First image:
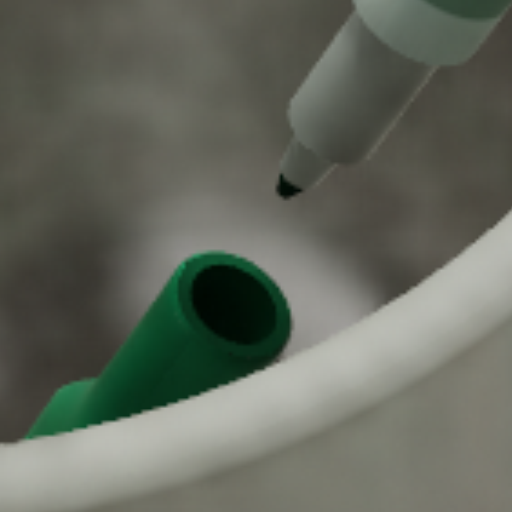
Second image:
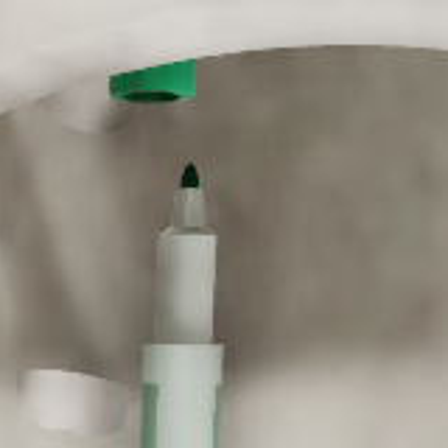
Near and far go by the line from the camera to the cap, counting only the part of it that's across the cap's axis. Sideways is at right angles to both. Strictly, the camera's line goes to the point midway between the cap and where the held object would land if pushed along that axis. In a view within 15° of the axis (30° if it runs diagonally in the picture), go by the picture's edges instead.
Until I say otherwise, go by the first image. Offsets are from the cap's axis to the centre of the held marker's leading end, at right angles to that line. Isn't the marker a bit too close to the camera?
No
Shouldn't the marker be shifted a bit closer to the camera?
Yes
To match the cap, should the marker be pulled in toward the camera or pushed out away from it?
Pulled in
